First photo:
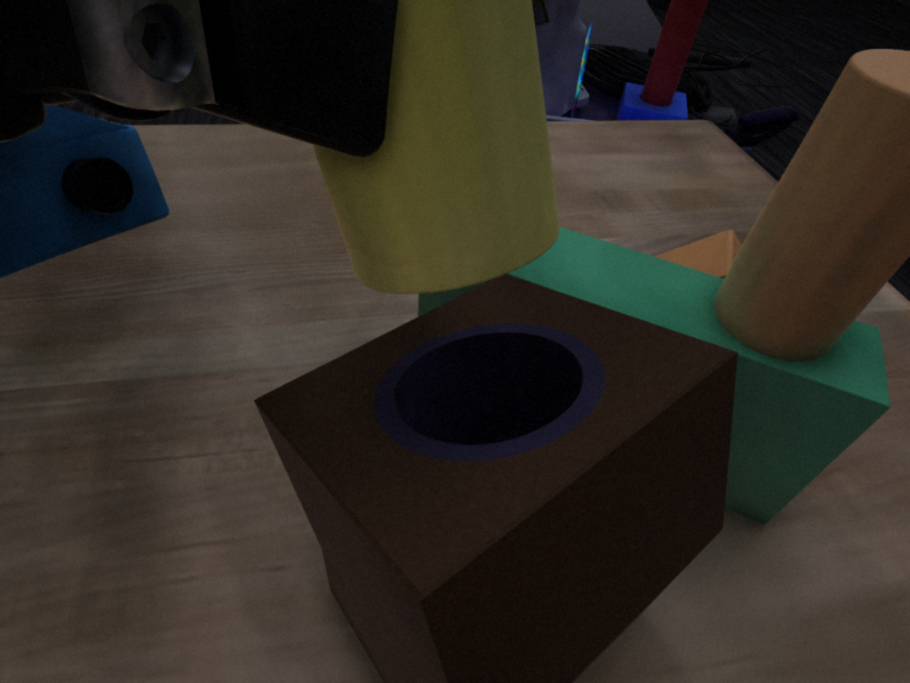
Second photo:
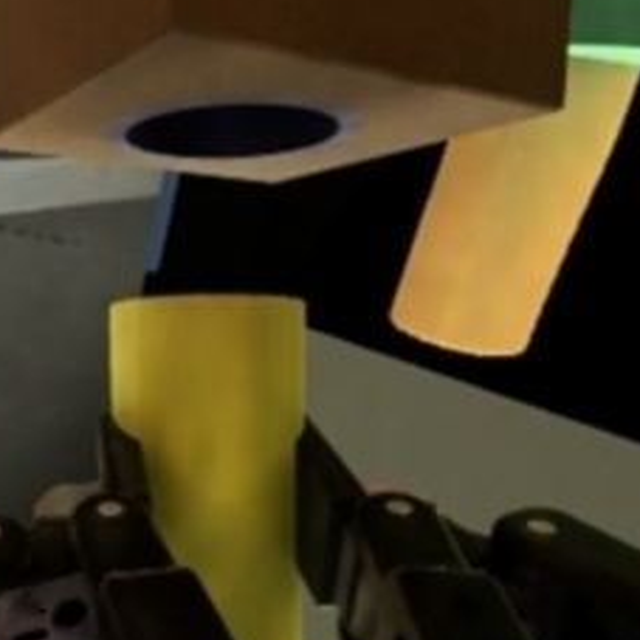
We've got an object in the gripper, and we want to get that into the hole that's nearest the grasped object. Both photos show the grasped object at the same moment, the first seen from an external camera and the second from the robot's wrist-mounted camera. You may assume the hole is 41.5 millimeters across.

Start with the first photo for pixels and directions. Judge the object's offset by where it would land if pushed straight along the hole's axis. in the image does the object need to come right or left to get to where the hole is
right
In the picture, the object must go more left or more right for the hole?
More right
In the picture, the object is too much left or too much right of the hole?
Too much left
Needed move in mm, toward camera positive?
-3.6 mm
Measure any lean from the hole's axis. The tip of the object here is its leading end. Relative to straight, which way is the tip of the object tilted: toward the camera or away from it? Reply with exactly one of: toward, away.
toward
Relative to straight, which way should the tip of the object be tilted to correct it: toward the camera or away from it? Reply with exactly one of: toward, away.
away
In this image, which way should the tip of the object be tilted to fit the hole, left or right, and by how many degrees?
Left, 2 degrees
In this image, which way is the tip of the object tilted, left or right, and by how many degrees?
Right, 2 degrees
